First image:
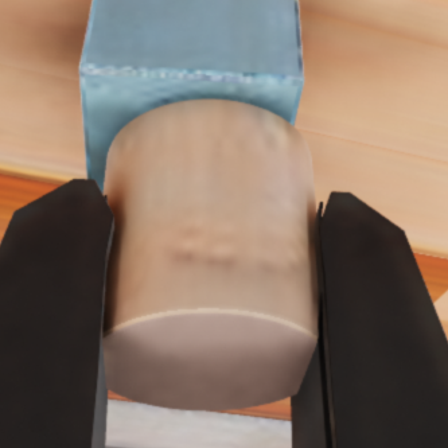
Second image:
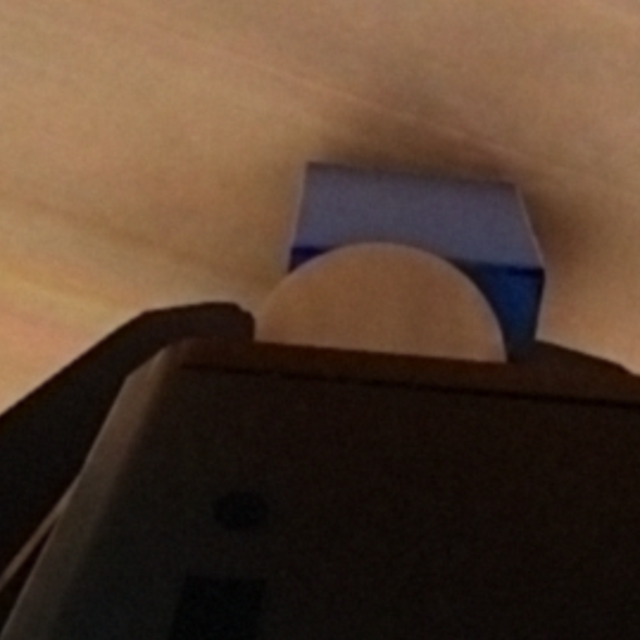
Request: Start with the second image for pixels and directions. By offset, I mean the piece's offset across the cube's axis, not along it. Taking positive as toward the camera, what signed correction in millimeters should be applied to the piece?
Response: -2.8 mm
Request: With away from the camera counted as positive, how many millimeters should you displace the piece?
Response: 2.8 mm
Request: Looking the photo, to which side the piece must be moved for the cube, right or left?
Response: Right
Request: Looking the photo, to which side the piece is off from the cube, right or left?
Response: Left
